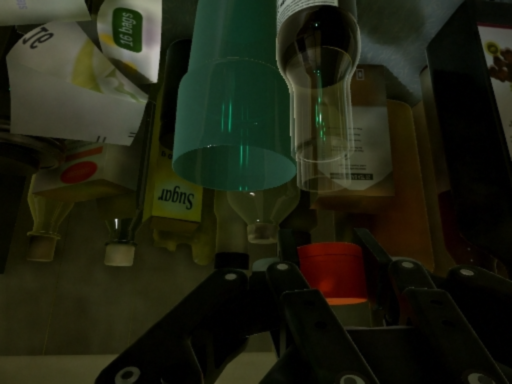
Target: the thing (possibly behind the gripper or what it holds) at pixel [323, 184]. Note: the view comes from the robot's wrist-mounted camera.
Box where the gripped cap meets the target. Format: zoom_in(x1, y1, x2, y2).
zoom_in(230, 170, 410, 350)
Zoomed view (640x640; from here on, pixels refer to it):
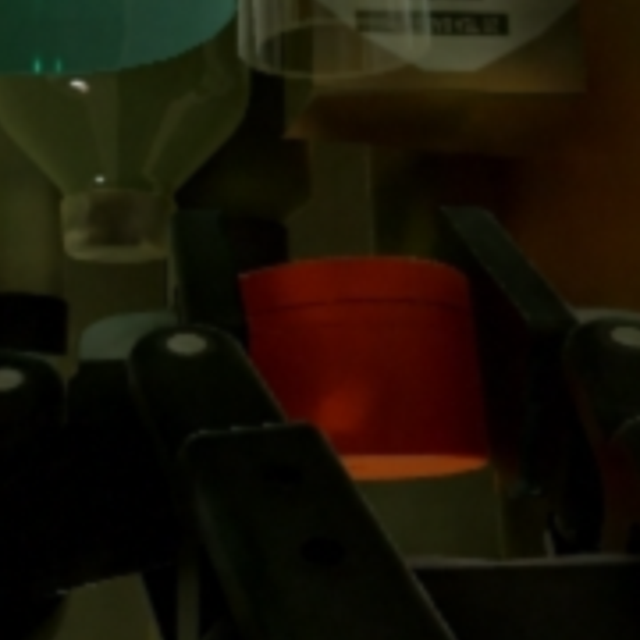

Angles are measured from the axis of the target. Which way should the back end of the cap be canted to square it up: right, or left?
It should be canted left.

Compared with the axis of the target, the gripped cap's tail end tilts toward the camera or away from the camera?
toward
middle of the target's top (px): (332, 50)
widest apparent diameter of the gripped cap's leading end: 248 px
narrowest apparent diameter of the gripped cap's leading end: 58 px
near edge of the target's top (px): (331, 16)
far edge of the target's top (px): (334, 78)
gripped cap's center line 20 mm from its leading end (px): (356, 448)
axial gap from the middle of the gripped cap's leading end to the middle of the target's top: 33 mm
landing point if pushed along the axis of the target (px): (329, 49)
